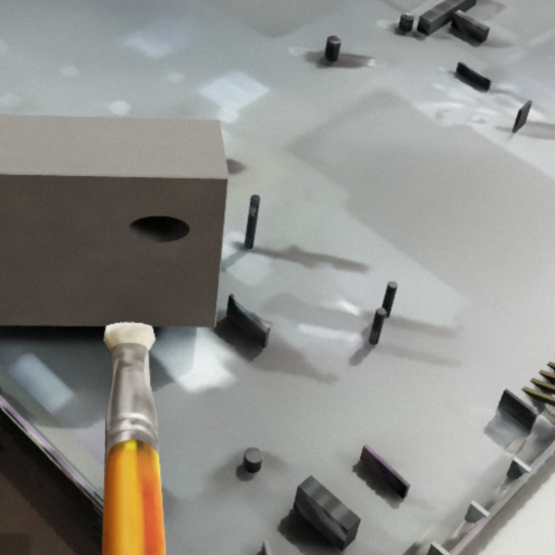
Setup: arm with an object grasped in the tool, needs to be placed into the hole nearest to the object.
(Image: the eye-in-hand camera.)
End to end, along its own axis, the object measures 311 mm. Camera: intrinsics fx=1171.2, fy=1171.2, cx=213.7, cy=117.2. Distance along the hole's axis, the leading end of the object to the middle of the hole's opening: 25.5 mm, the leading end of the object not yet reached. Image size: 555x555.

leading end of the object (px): (129, 323)
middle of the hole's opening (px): (159, 229)
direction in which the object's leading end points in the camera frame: [-0.08, -0.34, 0.94]
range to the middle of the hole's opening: 25.1 cm
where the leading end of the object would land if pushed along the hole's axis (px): (128, 249)

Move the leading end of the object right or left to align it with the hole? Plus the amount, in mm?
right, 6.8 mm

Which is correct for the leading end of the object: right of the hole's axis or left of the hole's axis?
left

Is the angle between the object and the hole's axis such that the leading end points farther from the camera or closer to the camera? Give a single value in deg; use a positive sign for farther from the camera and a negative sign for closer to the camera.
8

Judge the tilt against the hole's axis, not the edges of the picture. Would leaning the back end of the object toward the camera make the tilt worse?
Yes

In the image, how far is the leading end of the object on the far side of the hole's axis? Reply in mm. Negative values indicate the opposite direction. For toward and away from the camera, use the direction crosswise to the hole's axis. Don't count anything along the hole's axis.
4.8

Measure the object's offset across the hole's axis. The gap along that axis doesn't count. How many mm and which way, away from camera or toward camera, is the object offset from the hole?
4.8 mm away from the camera.
